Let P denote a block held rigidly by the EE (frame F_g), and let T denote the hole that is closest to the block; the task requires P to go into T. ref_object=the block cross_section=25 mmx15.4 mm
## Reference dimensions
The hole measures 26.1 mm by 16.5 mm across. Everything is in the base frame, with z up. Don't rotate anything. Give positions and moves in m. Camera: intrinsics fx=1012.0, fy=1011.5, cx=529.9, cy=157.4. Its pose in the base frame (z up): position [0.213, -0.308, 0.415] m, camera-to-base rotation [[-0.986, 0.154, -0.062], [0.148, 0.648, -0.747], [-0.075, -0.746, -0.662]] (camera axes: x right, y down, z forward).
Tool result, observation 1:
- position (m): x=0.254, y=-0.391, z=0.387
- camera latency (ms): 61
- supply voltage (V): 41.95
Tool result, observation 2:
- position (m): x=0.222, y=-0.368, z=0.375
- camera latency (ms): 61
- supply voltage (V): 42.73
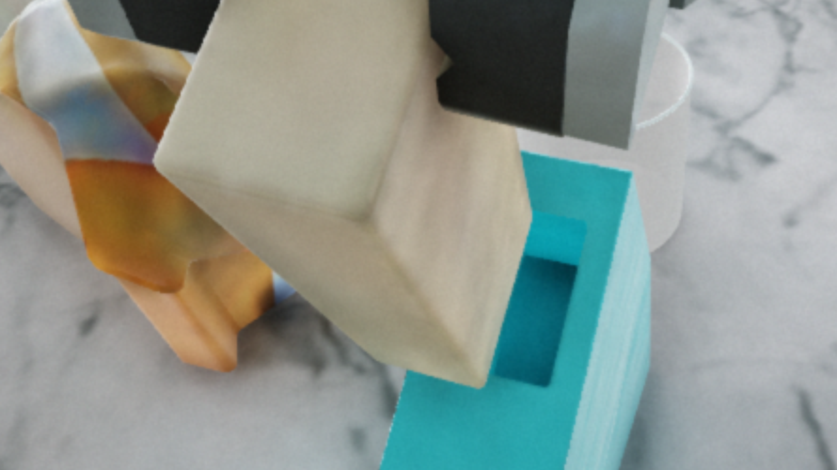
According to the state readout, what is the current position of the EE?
x=0.222, y=-0.368, z=0.375
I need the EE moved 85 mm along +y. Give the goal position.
x=0.222, y=-0.283, z=0.375
